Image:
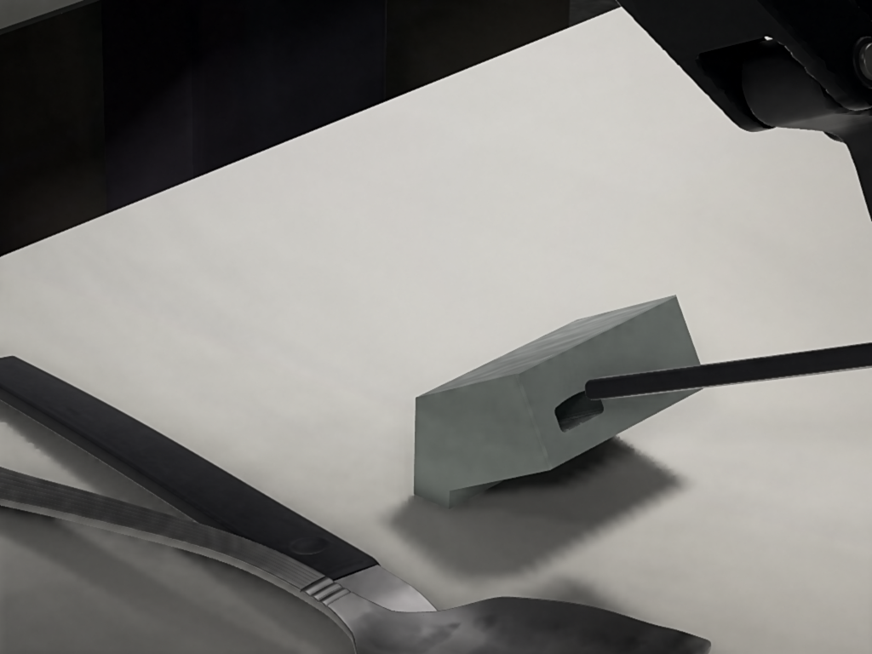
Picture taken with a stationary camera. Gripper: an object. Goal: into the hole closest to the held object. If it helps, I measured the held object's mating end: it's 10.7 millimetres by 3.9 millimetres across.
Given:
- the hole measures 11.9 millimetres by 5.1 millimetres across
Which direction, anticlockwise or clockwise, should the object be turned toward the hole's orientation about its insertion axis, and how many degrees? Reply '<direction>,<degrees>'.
anticlockwise,15.5
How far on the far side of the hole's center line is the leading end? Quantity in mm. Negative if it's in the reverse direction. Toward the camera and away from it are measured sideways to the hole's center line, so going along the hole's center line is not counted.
-3
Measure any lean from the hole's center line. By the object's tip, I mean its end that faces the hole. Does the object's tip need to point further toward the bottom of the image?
Yes
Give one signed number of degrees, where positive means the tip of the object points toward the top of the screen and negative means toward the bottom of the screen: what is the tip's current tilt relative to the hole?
3.7
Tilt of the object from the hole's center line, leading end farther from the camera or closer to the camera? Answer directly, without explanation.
Farther
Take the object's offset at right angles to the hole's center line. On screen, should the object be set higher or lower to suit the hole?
lower
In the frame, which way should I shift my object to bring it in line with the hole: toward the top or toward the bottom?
bottom
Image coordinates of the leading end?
(601, 388)
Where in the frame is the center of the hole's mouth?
(578, 408)
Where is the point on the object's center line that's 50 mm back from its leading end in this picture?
(818, 359)
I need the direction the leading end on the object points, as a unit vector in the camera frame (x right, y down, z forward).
[-0.65, 0.10, 0.76]
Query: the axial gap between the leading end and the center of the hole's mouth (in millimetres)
9 mm
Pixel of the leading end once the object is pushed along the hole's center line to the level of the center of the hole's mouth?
(563, 397)
